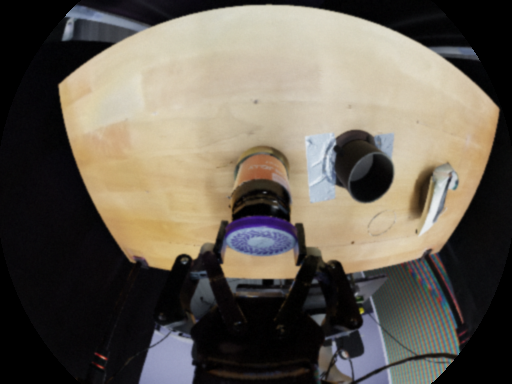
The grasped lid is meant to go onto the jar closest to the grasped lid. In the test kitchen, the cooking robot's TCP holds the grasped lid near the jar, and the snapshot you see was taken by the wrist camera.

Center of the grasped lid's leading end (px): [261, 234]
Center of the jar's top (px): [260, 226]
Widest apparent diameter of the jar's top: 59 px
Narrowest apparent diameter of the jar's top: 43 px
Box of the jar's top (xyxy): [230, 202, 290, 245]
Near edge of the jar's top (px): [261, 202]
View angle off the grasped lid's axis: 63°
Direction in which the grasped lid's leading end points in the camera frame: [0.04, -0.76, 0.65]
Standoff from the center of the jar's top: 15.6 mm
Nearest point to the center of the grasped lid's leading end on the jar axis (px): [260, 238]
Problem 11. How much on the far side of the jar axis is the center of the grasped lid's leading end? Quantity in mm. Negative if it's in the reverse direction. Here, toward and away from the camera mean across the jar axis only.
-4.8
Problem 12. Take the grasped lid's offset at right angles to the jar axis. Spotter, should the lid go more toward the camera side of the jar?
No
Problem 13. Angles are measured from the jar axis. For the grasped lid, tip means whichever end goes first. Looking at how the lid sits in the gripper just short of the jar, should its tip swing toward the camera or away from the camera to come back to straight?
Its tip should swing 16° away from the camera.
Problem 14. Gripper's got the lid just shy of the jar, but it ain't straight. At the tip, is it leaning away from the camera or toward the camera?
Toward
